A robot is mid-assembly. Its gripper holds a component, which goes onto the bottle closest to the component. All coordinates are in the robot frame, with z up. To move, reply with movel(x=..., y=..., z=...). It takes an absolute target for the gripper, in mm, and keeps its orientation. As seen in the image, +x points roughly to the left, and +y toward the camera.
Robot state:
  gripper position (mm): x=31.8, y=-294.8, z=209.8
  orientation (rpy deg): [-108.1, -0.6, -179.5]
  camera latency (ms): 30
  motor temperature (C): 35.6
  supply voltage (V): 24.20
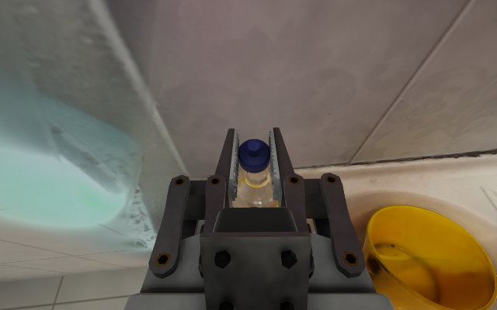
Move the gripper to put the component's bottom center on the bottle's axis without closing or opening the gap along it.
movel(x=29.7, y=-291.8, z=209.8)
